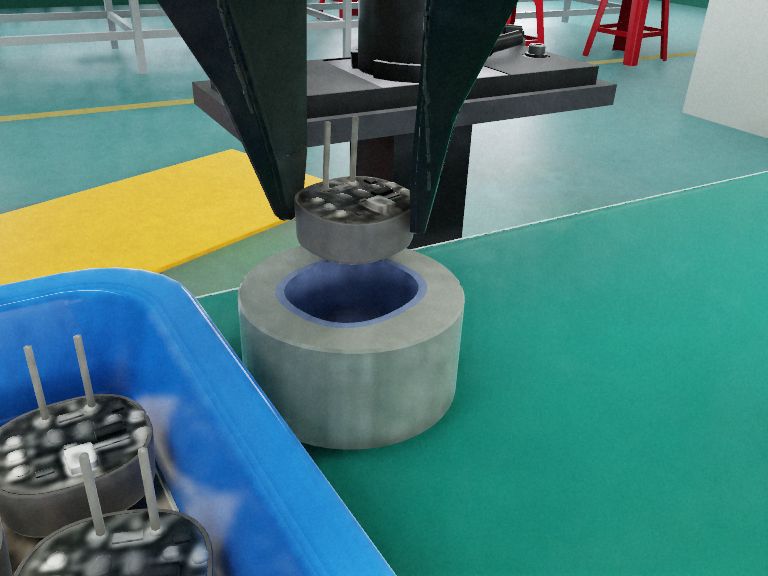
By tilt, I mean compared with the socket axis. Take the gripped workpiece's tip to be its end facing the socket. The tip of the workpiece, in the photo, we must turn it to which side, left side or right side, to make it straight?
right
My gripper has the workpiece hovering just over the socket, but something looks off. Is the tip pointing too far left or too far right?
Too far left.
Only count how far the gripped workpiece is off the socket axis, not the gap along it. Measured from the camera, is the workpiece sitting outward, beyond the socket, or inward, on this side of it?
Outward
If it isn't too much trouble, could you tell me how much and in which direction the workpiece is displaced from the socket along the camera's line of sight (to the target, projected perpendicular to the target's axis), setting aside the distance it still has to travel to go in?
11.9 mm away from the camera
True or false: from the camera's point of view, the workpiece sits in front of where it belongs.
False
